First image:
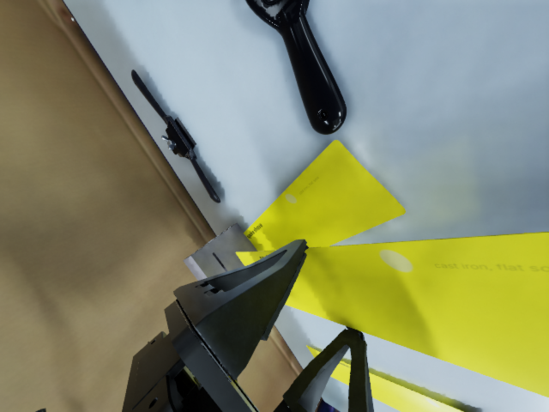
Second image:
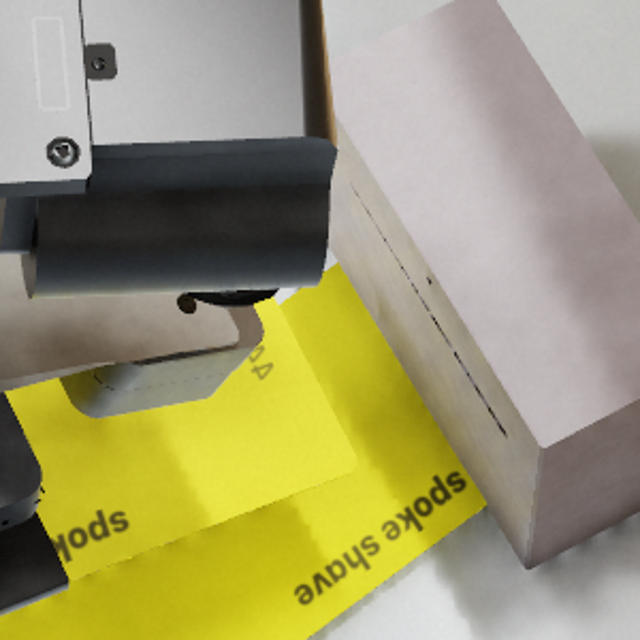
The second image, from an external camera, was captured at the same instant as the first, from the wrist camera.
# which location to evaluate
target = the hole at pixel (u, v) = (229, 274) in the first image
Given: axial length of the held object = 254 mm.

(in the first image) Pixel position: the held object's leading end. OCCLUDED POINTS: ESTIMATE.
x=251, y=275

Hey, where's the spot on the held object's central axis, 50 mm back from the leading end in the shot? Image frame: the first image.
x=271, y=279

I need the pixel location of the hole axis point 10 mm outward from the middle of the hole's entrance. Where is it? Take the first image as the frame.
x=232, y=274

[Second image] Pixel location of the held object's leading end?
x=295, y=337

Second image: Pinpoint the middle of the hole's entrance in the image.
x=427, y=309

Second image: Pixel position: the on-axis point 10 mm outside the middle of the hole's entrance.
x=391, y=328

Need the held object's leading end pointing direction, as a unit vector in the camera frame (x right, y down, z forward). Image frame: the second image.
[0.88, -0.33, 0.34]

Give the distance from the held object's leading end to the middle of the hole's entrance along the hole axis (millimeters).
29.0 mm

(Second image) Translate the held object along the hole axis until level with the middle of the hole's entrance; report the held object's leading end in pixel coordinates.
x=399, y=284

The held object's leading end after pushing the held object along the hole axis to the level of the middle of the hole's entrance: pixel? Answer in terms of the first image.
x=241, y=276

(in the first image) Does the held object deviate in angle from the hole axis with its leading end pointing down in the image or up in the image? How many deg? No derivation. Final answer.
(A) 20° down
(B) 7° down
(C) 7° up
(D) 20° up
C

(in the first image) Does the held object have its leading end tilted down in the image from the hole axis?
No

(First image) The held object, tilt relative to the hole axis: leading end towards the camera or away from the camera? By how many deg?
Away, 4°

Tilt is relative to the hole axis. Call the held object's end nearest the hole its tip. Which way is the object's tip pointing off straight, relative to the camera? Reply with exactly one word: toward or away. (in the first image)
away

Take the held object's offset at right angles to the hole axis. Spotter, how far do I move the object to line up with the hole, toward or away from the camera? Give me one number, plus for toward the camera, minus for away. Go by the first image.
+16.7 mm

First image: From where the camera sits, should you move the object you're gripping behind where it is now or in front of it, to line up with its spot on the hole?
In front
